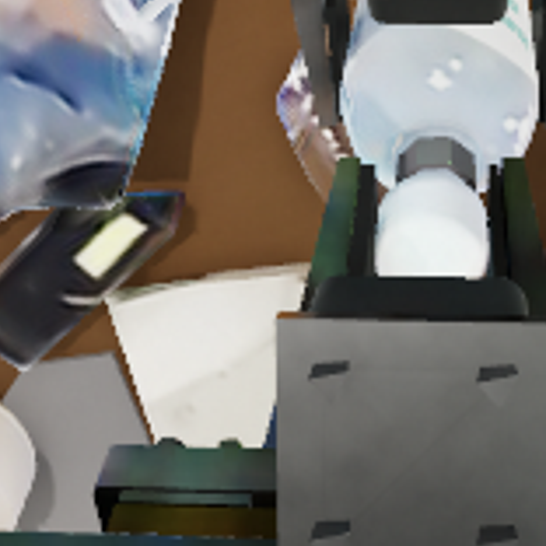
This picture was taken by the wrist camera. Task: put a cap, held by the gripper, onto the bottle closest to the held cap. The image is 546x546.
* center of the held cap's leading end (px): (432, 222)
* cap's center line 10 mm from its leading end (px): (430, 251)
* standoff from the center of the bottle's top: 4 mm
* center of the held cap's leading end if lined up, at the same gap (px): (435, 211)
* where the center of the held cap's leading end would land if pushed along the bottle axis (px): (432, 208)
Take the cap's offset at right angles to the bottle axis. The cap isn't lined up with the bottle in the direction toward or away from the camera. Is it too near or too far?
Too far
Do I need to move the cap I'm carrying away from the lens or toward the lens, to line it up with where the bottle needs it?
I need to move it toward the lens.
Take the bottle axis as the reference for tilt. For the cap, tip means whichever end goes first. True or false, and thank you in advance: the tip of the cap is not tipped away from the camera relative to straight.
False
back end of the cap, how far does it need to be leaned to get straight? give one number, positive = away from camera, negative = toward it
+8°
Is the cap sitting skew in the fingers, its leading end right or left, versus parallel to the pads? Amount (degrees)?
0 degrees
